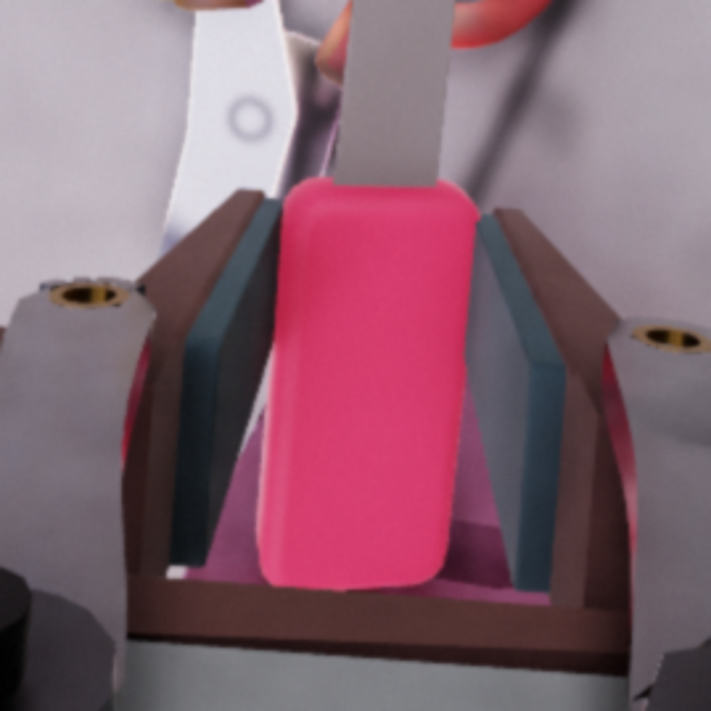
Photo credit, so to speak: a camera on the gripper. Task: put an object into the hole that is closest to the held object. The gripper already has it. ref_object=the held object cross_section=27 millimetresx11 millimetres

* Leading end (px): (348, 570)
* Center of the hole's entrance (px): (423, 544)
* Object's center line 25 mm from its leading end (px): (363, 409)
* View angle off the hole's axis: 52°
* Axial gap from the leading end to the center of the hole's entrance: 1 mm
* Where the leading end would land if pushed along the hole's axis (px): (348, 577)
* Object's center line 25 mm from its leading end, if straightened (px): (361, 413)
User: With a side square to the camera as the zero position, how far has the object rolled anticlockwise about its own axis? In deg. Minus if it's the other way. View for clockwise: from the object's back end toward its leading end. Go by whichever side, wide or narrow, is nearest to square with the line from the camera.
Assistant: 14
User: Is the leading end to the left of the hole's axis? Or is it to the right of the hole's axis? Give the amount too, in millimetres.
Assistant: 11 mm left
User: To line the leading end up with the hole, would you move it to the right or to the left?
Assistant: Right
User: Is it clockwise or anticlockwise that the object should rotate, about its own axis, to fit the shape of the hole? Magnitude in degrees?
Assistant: 21° clockwise
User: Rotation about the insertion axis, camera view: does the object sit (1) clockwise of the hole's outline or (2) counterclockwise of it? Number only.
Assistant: 2
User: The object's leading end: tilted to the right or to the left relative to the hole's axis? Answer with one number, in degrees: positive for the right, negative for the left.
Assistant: -1
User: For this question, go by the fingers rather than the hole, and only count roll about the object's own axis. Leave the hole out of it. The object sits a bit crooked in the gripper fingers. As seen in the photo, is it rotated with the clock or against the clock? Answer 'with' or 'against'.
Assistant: against
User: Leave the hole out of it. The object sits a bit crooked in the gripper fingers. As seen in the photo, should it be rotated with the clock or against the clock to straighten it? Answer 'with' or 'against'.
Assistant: with
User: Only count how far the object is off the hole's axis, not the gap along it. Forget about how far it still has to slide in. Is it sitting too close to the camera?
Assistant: Yes
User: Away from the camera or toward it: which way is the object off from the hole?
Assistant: toward
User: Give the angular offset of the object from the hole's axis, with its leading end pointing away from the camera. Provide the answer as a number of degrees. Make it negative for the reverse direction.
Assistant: -2
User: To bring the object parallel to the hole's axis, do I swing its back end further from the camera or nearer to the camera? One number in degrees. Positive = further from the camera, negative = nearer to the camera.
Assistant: -2
